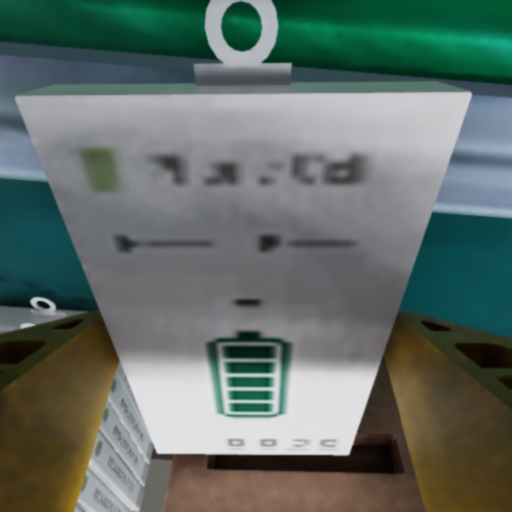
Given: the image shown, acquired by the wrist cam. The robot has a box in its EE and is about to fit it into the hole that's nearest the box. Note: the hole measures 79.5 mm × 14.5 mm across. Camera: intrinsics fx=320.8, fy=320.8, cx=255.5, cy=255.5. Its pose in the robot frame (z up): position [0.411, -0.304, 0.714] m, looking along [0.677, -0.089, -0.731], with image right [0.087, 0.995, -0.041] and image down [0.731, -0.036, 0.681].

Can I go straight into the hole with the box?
Not yet. Swing the box's tail end 5° to the left and 7° nearer to the camera, pivoting on its leading end. Twist it 2° clockwise, as seen from its tail end. Move the box 2.0 cm to the right and 0.6 cm nearer to the camera. Then guide it straight in.

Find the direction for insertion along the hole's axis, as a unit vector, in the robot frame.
[1.00, 0.00, 0.00]

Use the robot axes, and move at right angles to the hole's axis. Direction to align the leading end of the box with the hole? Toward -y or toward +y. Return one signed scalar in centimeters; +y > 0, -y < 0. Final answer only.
2.0

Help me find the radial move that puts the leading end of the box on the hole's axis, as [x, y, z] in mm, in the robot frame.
[0.0, 20.4, 2.9]

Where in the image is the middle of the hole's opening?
(302, 451)

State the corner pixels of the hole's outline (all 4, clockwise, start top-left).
(211, 431), (394, 433), (405, 473), (206, 469)

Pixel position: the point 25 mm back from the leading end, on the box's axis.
(251, 405)

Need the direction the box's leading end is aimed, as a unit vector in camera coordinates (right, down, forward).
[0.01, 0.82, 0.57]

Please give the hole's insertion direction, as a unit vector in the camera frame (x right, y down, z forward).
[0.09, 0.73, 0.68]

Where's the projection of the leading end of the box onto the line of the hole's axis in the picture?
(302, 446)

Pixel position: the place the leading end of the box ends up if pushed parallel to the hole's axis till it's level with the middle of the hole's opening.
(254, 443)
